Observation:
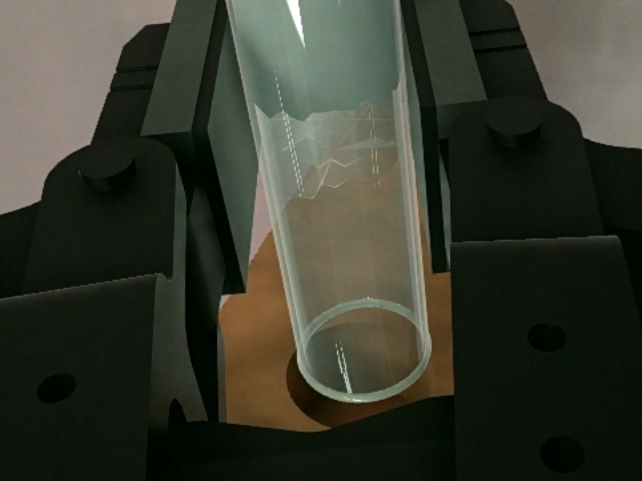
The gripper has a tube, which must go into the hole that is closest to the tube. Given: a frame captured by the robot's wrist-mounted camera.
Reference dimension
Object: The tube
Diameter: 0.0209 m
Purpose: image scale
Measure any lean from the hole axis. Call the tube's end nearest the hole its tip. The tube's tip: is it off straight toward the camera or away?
Away, by 2°.

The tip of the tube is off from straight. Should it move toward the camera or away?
toward

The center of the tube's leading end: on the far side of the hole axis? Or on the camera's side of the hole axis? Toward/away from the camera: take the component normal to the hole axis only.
Camera's side

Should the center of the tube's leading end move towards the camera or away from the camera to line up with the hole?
Away

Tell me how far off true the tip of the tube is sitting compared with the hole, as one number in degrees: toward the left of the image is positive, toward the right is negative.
-6°

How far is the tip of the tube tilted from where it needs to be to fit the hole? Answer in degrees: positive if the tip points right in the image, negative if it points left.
+6°

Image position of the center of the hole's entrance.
x=360, y=374

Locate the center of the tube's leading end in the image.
x=364, y=351

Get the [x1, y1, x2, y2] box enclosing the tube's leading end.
[297, 304, 431, 404]

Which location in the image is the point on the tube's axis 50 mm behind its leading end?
x=324, y=75

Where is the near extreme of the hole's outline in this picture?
x=359, y=432

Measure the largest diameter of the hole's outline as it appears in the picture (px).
148 px

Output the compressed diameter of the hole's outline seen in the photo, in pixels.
110 px

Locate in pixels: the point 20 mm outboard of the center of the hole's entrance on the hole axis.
x=361, y=280

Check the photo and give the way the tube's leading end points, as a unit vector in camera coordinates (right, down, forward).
[0.09, 0.79, 0.61]

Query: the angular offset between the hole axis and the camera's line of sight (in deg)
43 degrees

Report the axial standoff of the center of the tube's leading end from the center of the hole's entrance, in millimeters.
6.9 mm

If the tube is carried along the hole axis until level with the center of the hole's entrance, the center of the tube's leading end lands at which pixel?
x=363, y=382

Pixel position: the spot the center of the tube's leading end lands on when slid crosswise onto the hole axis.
x=360, y=343
